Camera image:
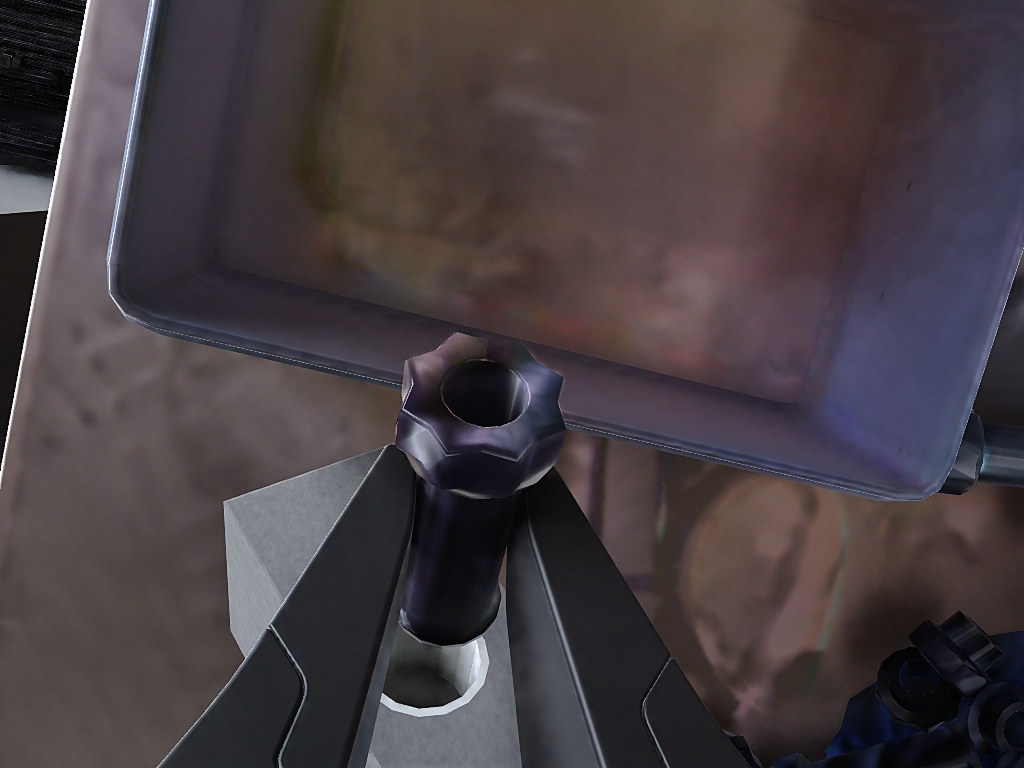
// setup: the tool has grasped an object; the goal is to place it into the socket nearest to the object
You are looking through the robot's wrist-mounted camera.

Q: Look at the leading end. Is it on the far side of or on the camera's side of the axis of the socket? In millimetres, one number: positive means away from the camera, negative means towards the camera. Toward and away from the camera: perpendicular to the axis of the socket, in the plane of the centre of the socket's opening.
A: -2

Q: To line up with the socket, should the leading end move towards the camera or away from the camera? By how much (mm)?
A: Away, 2 mm

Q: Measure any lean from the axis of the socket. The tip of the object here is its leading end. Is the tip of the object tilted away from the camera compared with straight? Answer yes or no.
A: yes

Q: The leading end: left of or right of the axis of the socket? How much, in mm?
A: Right, 2 mm

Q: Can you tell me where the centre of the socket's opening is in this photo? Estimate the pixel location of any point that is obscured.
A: (423, 656)

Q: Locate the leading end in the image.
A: (444, 599)

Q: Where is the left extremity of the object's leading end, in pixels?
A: (390, 590)

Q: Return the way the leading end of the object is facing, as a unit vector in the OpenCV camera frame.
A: [-0.15, 0.66, 0.74]

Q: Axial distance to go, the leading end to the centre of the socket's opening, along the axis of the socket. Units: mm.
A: 18 mm

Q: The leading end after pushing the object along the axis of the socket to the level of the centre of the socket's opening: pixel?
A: (432, 671)
